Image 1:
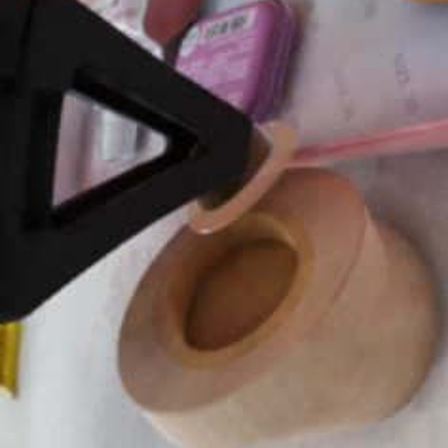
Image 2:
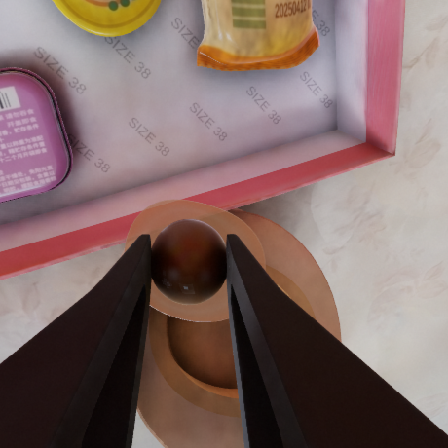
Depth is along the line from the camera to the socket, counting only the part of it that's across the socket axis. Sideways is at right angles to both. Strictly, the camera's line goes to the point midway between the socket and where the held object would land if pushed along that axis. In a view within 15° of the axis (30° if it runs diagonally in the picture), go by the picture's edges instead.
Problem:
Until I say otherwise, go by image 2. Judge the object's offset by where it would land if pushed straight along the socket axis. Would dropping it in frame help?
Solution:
Yes
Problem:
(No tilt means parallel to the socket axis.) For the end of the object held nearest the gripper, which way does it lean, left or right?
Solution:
left
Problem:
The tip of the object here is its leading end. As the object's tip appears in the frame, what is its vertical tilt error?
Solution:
Tip tilted up
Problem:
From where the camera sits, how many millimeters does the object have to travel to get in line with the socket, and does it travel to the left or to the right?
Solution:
17.9 mm, to the right
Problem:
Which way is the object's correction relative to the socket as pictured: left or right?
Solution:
Right
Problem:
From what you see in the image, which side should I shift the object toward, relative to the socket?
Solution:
The right
